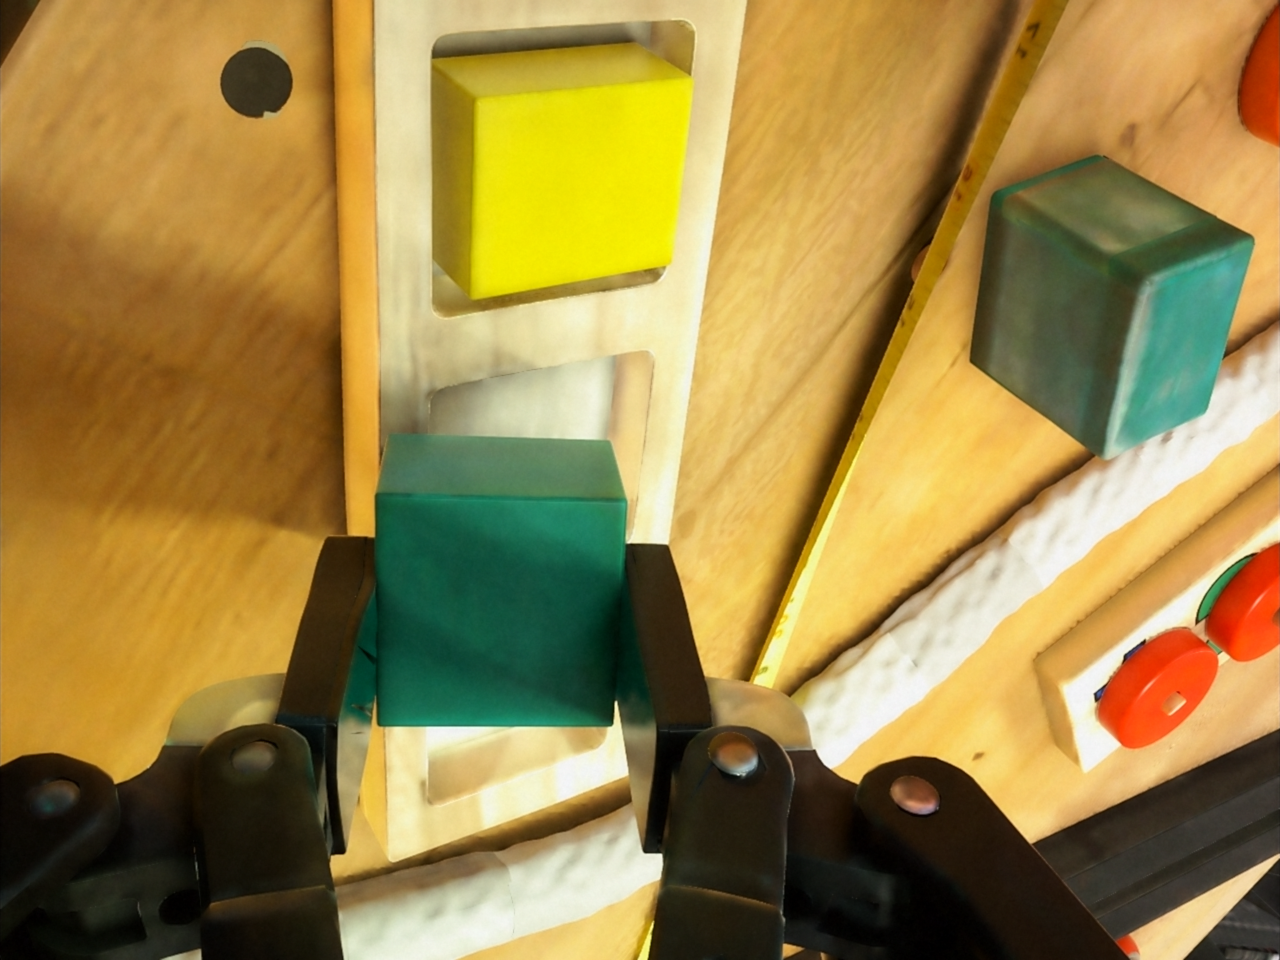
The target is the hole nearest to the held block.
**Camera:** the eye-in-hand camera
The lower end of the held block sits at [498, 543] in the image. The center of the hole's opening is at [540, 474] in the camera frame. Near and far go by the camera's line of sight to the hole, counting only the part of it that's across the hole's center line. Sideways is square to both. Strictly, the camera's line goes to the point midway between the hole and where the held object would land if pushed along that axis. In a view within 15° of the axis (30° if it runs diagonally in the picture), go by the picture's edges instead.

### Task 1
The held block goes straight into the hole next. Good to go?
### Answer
No. Swing the held block's rear end 12° right and 26° to the far side, pivoting on its leading end. Roll it 2° counterclockwise, as seen from its rear end. Move the held block 11.5 mm right and 6.7 mm to the far side. Then slide it straight in.
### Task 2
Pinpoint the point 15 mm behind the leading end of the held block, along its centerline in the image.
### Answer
[499, 588]
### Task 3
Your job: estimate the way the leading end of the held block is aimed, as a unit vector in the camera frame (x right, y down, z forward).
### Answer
[-0.11, -0.36, 0.93]
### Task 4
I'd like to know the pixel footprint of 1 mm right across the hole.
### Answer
6.3
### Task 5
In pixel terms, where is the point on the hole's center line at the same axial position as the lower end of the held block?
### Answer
[578, 521]
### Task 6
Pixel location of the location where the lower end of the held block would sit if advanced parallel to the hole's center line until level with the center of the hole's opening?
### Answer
[462, 494]
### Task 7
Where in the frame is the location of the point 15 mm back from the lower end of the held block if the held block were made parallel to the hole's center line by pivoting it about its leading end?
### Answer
[542, 605]
